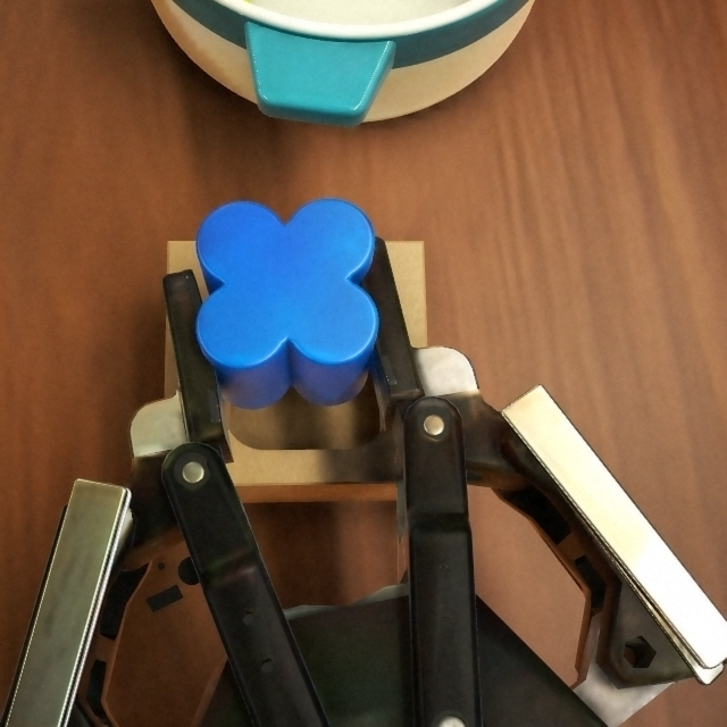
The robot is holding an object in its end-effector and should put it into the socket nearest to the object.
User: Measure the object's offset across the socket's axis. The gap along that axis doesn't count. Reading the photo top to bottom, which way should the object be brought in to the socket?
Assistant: Toward the bottom

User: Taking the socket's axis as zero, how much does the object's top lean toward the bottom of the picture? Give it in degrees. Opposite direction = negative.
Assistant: -1

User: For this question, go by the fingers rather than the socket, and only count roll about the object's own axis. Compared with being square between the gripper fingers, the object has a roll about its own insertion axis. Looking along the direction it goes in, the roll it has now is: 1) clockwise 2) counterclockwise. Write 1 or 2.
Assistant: 1

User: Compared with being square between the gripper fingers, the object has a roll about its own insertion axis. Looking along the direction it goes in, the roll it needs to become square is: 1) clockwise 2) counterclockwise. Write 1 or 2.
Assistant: 2

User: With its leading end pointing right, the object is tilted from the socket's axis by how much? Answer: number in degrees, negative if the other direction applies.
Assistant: 0

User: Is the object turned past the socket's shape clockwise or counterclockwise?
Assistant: counterclockwise

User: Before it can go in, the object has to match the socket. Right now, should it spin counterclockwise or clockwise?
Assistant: clockwise
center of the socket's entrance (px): (306, 371)
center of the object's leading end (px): (290, 335)
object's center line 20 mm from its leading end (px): (288, 310)
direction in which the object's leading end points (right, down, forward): [-0.05, 0.24, 0.97]
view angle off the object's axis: 16°

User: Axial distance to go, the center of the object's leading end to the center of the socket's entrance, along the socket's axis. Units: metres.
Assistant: Hard to tell when looking along the axis: roughly 0.0000 to 0.0080 m. A side view would settle it.
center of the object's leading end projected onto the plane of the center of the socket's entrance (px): (290, 339)
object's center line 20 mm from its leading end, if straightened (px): (289, 312)
